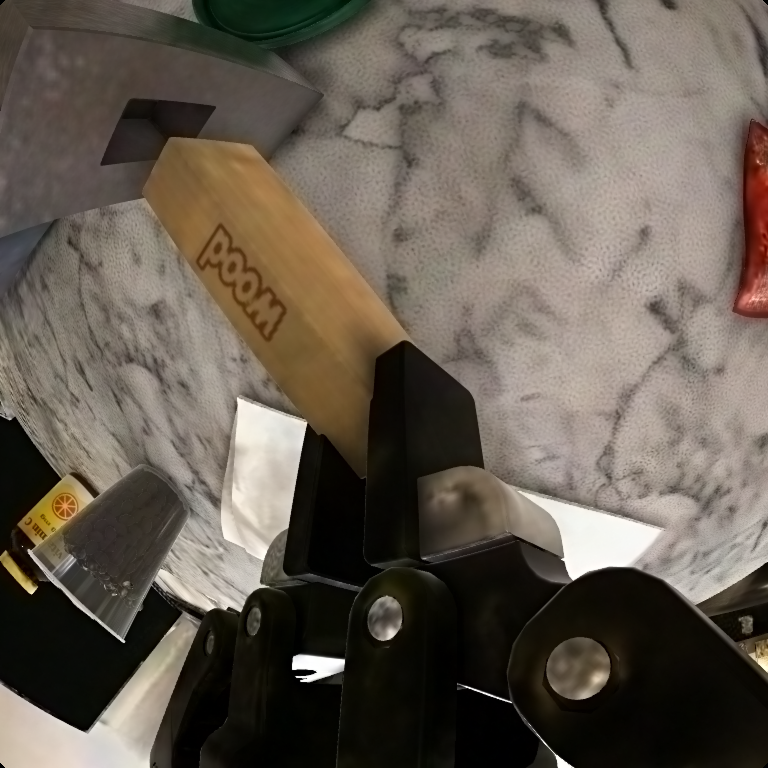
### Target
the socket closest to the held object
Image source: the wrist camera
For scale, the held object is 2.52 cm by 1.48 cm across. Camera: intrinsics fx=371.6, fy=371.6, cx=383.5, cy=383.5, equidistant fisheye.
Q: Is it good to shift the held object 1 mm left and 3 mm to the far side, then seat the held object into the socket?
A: No. That move goes the wrong way. Swing the held object's tail end 4° right and 5° to the far side, pivoting on its leading end. Move the held object 1 mm left and 3 mm to the near side. Then slide it straight in.

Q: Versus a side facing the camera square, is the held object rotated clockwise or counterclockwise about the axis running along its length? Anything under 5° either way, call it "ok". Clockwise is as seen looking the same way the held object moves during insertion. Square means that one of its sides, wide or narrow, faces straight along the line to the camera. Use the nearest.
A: counterclockwise

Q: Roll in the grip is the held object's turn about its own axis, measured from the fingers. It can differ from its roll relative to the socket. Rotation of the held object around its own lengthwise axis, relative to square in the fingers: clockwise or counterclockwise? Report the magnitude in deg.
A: 0°
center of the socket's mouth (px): (160, 131)
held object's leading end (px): (198, 165)
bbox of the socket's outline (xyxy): [99, 98, 217, 166]
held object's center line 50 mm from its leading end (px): (330, 335)
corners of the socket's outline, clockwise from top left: (129, 98), (217, 106), (184, 158), (99, 166)
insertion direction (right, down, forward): [-0.66, -0.73, -0.20]
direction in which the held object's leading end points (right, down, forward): [-0.61, -0.78, -0.11]
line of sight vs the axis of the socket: 50°
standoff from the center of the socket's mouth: 14 mm
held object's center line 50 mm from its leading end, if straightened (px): (343, 325)
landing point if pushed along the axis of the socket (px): (168, 132)
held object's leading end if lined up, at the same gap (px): (190, 164)
